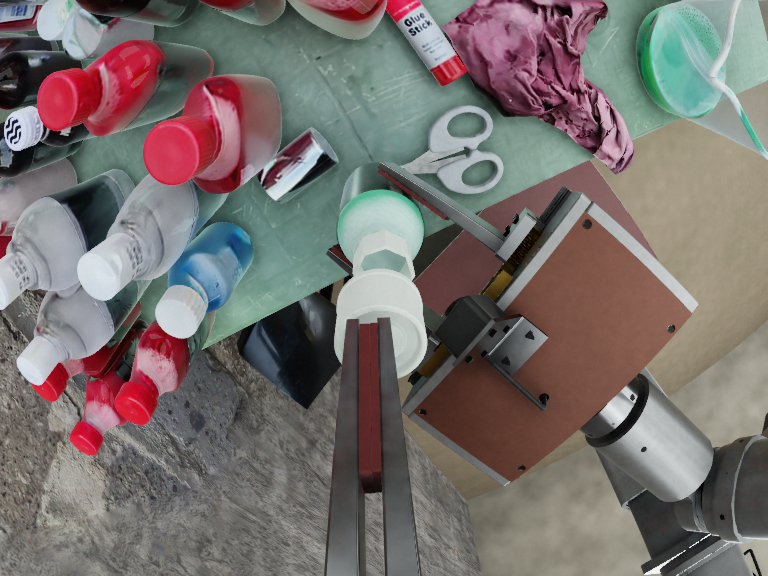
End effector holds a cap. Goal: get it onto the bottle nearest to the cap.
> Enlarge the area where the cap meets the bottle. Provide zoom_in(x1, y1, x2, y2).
zoom_in(280, 190, 440, 350)
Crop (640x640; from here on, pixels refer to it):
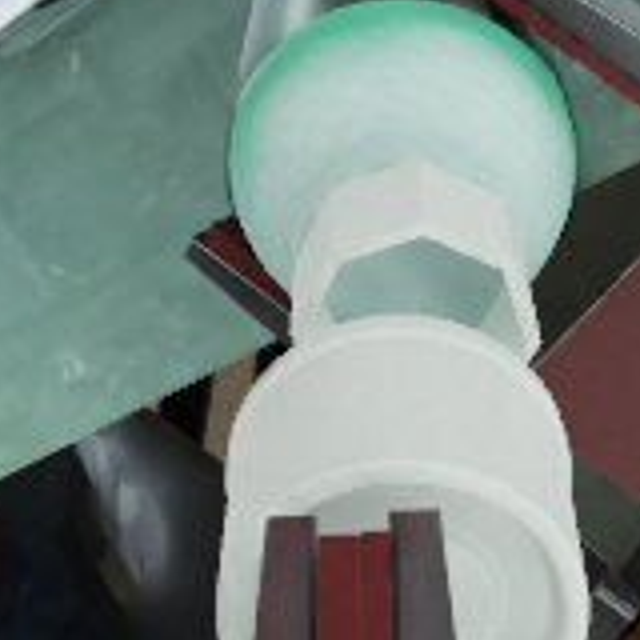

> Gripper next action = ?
Tilt the cap's rear end 4° further from the camera, pivoting on its leading end. Move the cap 2.6 mm to the right and 1.8 mm nearer to the camera. Then guide it straight on.

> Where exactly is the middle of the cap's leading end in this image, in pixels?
(398, 463)

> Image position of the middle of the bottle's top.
(416, 337)

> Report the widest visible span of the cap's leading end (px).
337 px

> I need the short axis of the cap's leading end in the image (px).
294 px

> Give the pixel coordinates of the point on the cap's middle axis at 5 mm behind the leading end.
(399, 491)

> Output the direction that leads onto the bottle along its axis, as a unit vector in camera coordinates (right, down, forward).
[-0.04, -0.51, 0.86]

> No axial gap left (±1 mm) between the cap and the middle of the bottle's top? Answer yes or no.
no

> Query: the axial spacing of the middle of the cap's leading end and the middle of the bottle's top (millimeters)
20.7 mm

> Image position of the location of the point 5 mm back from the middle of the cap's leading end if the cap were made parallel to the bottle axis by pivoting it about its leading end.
(399, 494)

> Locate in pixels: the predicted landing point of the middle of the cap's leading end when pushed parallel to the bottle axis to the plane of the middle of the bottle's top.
(392, 354)
